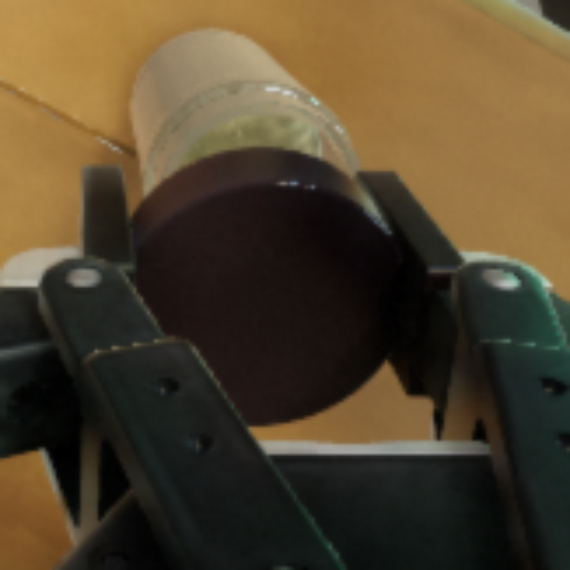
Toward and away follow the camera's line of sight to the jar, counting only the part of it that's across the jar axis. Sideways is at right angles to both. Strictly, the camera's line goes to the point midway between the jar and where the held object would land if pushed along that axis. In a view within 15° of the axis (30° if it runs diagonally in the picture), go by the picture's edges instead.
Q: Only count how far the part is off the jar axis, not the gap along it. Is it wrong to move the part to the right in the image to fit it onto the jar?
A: No
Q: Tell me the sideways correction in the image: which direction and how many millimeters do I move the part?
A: Right, 6.5 mm
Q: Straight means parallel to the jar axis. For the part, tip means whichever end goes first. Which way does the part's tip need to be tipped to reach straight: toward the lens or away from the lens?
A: Away from the lens, by 10°.
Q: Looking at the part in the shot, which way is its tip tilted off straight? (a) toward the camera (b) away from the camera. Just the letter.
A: a
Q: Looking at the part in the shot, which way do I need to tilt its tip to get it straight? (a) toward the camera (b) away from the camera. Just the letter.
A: b
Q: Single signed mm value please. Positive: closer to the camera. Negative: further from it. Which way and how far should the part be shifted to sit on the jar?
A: 1.4
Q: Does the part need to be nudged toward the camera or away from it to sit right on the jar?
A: Toward it
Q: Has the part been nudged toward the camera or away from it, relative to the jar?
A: Away from it
